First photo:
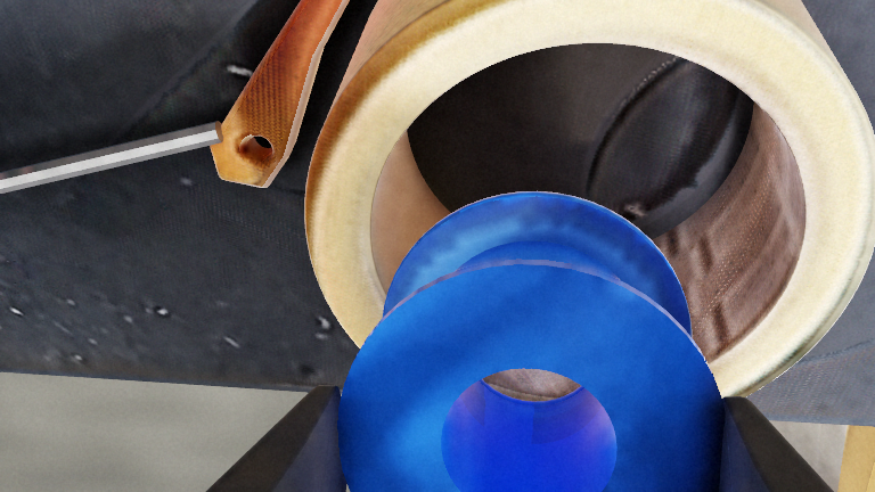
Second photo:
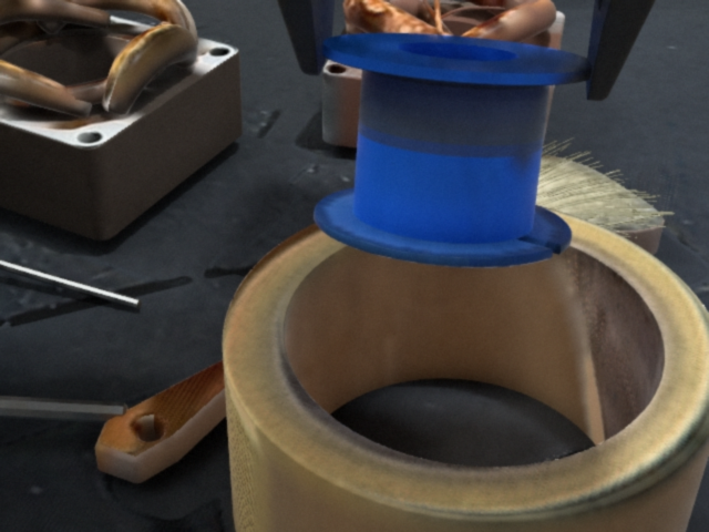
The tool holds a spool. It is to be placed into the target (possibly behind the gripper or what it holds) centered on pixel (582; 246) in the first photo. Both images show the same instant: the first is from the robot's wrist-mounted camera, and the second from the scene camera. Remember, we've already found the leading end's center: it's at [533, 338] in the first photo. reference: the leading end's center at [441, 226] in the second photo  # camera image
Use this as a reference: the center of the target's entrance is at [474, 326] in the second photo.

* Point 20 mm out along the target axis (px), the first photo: [585, 316]
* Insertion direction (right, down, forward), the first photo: [0.10, -0.58, 0.81]
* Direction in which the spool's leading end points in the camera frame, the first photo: [0.12, -0.32, 0.94]
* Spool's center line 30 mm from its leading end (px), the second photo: [456, 72]
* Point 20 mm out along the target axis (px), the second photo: [483, 248]
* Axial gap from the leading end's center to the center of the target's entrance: 24.8 mm
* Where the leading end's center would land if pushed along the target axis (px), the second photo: [433, 324]
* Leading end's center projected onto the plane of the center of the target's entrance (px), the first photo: [535, 249]
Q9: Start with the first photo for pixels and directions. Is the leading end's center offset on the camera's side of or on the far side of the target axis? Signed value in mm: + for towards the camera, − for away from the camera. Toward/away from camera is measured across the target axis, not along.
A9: -0.6
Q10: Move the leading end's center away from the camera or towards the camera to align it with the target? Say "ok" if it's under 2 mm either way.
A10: ok
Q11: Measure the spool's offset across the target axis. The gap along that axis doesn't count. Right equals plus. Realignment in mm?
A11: 8.5 mm
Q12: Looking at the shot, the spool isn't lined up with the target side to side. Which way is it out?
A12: Left
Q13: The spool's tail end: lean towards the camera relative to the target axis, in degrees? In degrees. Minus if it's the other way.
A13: 17
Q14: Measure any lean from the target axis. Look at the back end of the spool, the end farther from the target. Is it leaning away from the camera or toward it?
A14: Toward it
